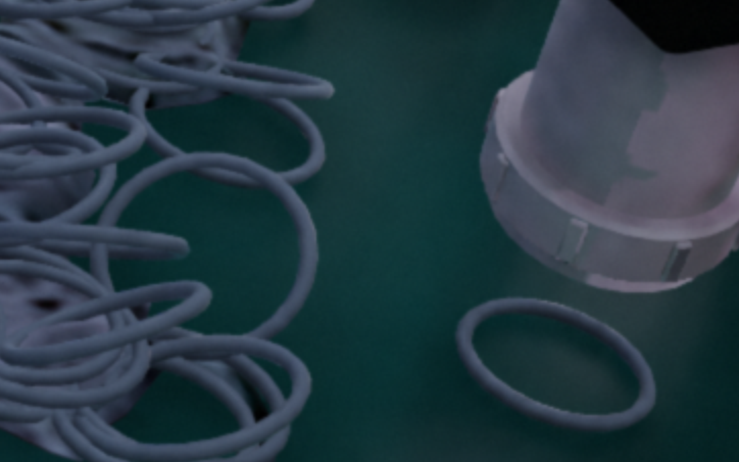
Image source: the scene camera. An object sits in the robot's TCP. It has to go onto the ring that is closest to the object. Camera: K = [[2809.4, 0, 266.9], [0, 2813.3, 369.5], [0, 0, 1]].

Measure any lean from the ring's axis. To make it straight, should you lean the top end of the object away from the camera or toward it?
away

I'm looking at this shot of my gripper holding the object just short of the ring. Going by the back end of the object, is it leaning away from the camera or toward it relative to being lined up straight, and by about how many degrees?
Toward the camera, 9.2°

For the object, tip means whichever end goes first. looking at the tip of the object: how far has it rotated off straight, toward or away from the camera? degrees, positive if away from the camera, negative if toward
+9.2°

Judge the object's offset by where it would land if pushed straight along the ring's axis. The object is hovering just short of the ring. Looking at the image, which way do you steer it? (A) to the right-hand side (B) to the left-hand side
A
